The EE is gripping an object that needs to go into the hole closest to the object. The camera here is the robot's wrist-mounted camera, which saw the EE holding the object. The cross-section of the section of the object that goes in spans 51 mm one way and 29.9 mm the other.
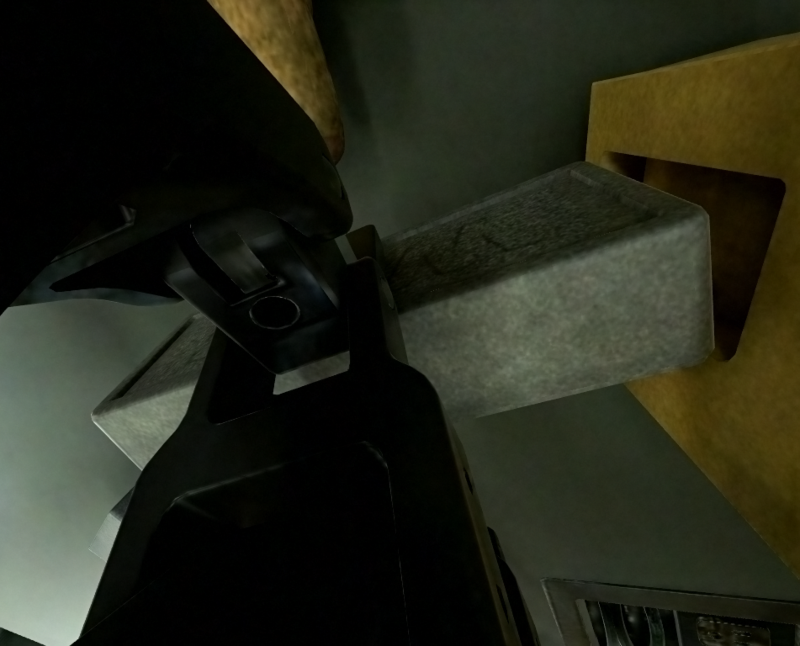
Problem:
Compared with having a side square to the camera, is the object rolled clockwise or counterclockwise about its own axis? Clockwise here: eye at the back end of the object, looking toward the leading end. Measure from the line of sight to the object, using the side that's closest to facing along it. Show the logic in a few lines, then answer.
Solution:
Across its leading end, its midline runs from [633, 173] to [648, 299]
Square to the camera, that would run from [619, 175] to [664, 306]
So it's rolled about 27° clockwise
=> clockwise

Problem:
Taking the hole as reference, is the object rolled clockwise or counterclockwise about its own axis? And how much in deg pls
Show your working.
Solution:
Across its leading end, its midline runs from [633, 173] to [648, 299]
Matched to the hole, that would run from [632, 173] to [649, 299]
So it's rolled about 2° clockwise
=> clockwise, 2°

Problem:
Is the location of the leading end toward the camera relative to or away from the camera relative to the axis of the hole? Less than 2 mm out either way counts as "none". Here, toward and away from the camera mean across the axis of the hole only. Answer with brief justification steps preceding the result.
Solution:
Leading end at [641, 240], hole at [653, 239]
Gap along the axis ≈ 5.8 mm
Pushed straight in, it lands at [671, 237]
Its miss has a component of 17.6 px toward the camera
Scale that way ≈ 3.0 px/mm
Offset = 17.6 / 3.0 = 5.9 mm
=> toward

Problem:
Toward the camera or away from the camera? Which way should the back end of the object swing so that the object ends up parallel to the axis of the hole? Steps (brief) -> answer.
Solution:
If it were straight, the object would be seen about 61° from end-on
It's seen about 70° from end-on
Its back end leans 70 - 61 = 9° away from the camera, so its leading end points toward the camera
=> toward

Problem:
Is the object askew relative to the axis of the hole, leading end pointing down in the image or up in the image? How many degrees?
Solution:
up, 13°

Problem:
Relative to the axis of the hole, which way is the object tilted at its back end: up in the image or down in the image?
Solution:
down
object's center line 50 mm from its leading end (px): [417, 315]
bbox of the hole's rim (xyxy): [590, 150, 791, 372]
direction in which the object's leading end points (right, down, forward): [0.91, -0.31, -0.28]
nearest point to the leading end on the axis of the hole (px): [626, 243]
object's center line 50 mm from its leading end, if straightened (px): [404, 271]
